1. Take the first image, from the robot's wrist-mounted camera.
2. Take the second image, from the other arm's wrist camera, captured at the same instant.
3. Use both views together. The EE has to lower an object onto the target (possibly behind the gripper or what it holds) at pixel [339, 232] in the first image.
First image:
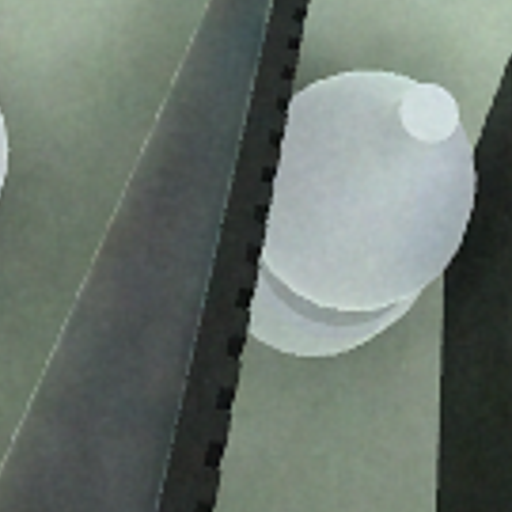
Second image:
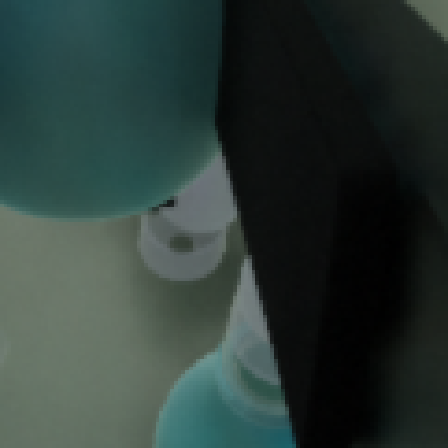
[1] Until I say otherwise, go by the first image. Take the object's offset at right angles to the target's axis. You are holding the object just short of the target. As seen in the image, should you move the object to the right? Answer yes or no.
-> Yes
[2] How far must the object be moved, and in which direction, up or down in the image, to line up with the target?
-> 1 mm down
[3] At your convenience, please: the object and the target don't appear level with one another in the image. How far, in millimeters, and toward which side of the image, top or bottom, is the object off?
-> Toward the top, 1 mm
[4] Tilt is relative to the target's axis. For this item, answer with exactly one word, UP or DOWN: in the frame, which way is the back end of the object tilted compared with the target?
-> UP
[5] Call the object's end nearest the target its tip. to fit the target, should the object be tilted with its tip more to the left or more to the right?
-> left
